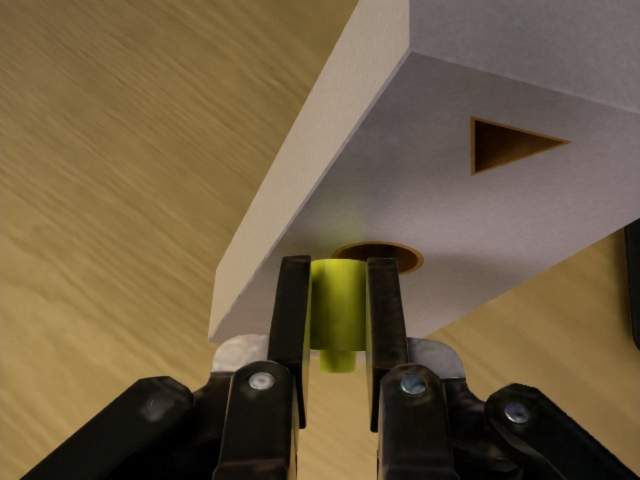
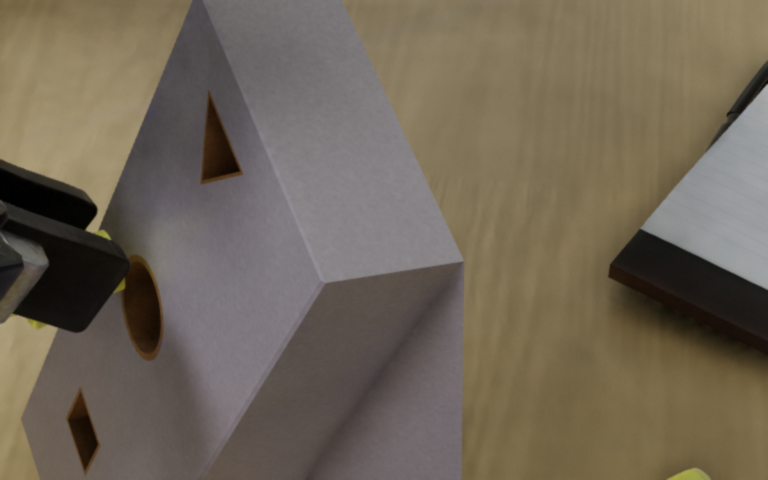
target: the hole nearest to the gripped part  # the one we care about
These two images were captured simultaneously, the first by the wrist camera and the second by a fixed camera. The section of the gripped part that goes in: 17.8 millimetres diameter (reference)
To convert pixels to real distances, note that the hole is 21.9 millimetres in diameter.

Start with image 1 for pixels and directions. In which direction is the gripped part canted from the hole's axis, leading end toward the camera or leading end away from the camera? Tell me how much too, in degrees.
toward, 14 degrees
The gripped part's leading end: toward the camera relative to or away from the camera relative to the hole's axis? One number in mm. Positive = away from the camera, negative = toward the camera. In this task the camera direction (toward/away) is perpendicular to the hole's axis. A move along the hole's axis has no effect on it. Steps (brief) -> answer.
Image 1: leading end at x=339, y=263, hole at x=377, y=260
Image 2: leading end at x=112, y=259, hole at x=141, y=307
Let g be the gap along the axis, d the offset away from image 1's camera, and s the offset to the right in image 1
s ≈ -9.9 mm
In image 1 it looks 0.9 mm out along the axis: 0.92 g + 0.39 d + 0.01 s = 0.9
In image 2 it looks -12.1 mm across the axis (down is positive): 0.75 d + 0.66 s = -12.1
Solving: g = 4.2 mm, d = -7.4 mm
Final answer: -7.4
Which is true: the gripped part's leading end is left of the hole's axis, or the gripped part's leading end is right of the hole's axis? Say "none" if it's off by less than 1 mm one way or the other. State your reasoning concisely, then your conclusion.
Leading end at x=339, y=263, hole at x=377, y=260
Gap along the axis ≈ 4.3 mm
Pushed straight in, it lands at x=340, y=247
Its miss has a component of 37.2 px left
Scale that way ≈ 3.77 px/mm
Offset = 37.2 / 3.77 = 9.9 mm
Final answer: left
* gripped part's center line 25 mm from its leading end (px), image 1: x=338, y=361
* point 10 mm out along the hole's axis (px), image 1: x=376, y=295
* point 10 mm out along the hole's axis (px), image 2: x=101, y=314
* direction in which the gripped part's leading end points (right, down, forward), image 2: [0.87, -0.33, 0.36]
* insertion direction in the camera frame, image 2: [0.86, -0.12, 0.50]
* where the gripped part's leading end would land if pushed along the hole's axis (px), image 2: x=130, y=257
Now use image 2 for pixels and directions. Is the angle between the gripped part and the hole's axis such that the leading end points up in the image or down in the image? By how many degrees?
up, 12 degrees
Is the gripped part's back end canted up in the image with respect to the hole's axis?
no
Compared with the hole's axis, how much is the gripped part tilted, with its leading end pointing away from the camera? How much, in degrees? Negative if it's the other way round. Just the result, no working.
-8
